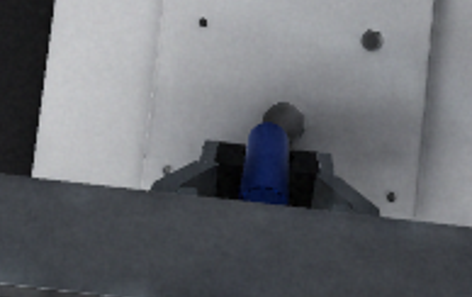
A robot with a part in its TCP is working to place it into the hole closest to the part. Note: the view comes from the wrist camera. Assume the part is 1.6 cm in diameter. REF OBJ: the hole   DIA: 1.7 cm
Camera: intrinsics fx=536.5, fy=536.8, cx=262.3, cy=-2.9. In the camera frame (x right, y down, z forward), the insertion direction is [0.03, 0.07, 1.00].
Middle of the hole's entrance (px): (283, 124)
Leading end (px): (267, 140)
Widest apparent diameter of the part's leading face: 40 px
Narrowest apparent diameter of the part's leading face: 37 px
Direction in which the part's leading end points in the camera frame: [0.04, -0.18, 0.98]
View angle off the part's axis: 25°
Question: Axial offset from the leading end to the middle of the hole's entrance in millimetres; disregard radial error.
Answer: Can't tell exactly when looking along the axis: probably 0 to 12 mm. A side view would help.
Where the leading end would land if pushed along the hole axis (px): (268, 139)
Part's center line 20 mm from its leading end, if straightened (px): (266, 151)
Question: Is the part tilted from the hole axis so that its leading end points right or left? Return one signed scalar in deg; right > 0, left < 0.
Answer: 1
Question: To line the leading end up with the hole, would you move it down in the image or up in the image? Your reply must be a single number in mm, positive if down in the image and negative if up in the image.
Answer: -6.0
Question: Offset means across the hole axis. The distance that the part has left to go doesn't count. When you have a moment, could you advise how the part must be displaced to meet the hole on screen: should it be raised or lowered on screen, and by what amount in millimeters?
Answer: Raised, 6.0 mm
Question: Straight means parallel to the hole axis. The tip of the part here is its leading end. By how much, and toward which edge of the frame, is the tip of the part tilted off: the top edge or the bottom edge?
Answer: 14° toward the top edge
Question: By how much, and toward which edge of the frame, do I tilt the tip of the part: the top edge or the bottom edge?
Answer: 14° toward the bottom edge
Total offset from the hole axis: 8.7 mm
